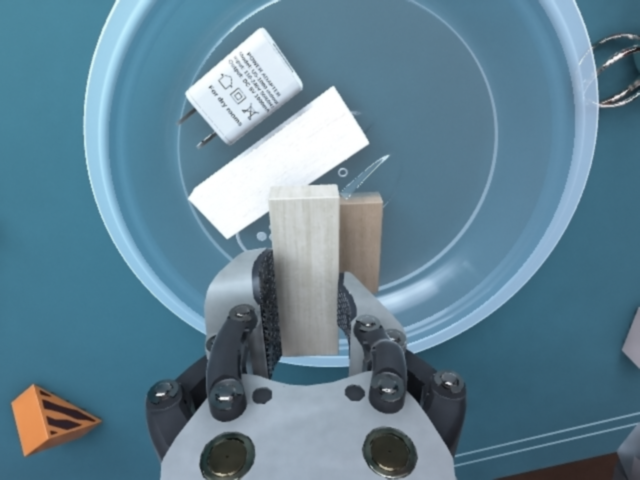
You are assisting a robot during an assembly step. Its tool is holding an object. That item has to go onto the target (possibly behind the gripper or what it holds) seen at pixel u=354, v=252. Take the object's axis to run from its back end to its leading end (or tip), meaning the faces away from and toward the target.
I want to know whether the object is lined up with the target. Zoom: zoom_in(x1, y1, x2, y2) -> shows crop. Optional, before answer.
zoom_in(140, 120, 390, 370)
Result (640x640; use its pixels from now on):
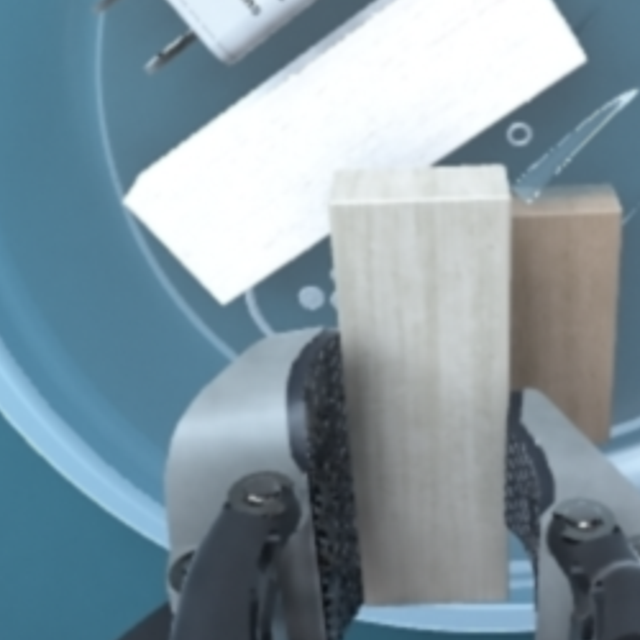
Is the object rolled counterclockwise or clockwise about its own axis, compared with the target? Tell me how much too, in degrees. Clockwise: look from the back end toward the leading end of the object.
1 degree clockwise
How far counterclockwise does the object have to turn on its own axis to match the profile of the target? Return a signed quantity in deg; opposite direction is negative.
1
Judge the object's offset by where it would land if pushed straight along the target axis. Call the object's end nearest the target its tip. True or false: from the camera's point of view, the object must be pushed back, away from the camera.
True
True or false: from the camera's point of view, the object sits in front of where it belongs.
True
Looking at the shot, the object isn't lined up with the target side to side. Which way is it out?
Left
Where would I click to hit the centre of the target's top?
[550, 338]
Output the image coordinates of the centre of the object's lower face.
[428, 382]
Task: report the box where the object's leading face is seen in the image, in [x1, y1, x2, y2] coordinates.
[334, 163, 504, 558]
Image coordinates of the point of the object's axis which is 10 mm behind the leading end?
[428, 412]
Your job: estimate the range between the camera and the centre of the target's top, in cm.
21.8 cm
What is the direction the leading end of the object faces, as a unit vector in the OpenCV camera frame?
[-0.03, -0.49, 0.87]
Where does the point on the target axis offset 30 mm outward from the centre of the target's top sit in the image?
[568, 420]
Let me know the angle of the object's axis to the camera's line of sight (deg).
33
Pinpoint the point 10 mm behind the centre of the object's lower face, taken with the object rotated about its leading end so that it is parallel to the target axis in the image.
[429, 412]
